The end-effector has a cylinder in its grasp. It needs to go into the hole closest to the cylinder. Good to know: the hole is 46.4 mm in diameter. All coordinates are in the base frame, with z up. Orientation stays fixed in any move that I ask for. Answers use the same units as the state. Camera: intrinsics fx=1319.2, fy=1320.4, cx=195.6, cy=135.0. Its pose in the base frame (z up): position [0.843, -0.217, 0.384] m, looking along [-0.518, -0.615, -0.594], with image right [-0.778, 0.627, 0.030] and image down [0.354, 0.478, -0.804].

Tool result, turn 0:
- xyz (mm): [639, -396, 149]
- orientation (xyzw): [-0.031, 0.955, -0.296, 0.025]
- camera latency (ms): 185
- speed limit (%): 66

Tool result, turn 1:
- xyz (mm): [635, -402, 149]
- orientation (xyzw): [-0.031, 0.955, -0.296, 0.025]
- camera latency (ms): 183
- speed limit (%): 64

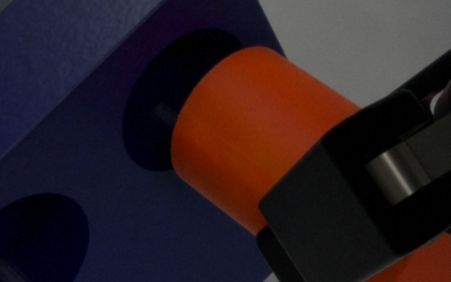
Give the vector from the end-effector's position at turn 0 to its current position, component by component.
[-4, -6, 0]
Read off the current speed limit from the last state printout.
64%
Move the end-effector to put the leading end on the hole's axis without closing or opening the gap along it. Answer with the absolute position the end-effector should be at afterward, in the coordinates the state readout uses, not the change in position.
[643, -402, 152]
